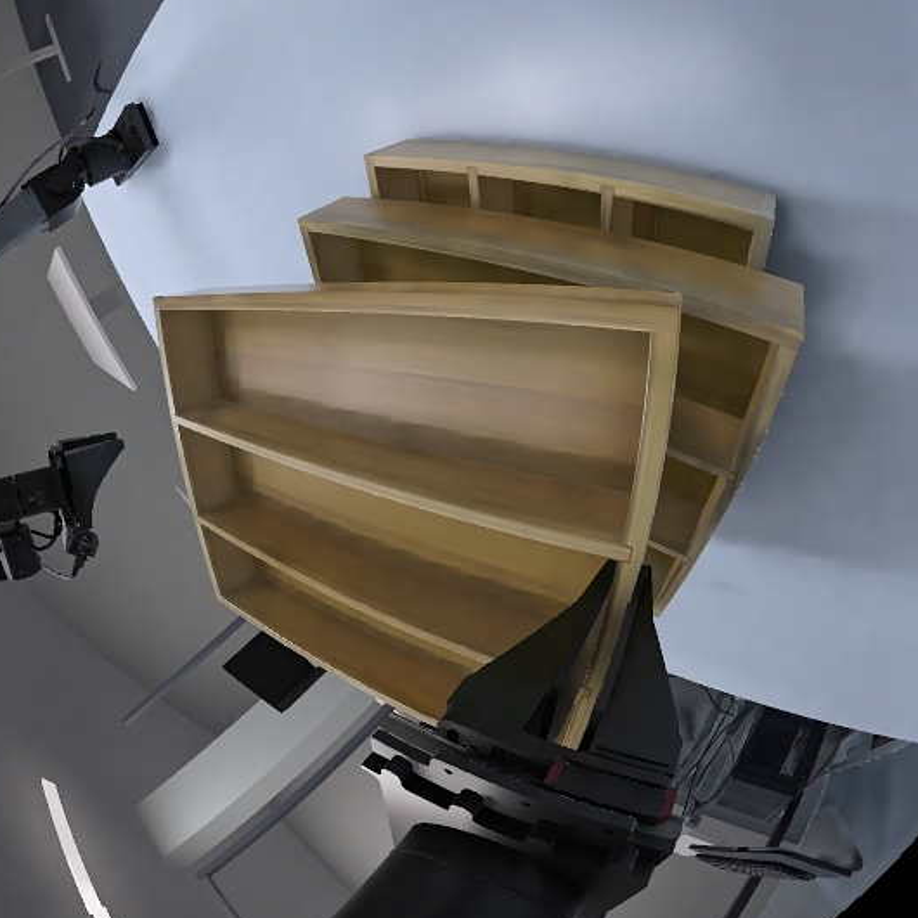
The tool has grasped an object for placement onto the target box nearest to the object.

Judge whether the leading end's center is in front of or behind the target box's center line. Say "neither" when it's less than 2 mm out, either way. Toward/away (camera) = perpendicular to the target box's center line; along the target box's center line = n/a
Behind
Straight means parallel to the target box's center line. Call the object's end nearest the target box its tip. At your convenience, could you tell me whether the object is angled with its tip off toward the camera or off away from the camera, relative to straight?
Away
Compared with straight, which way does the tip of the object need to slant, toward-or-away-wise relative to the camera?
Toward the camera
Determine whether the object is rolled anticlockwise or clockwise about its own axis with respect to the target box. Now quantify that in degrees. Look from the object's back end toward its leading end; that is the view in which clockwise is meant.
9° anticlockwise
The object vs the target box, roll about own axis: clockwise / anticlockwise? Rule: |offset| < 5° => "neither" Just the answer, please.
Anticlockwise
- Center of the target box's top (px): (495, 431)
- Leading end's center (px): (382, 499)
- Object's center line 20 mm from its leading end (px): (357, 517)
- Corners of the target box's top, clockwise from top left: (296, 218), (805, 333), (658, 619), (368, 464)
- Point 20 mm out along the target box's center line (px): (474, 455)
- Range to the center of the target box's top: 25.8 cm
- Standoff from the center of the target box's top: 67.0 mm
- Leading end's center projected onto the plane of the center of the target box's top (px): (461, 419)
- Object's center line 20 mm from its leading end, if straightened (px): (355, 526)
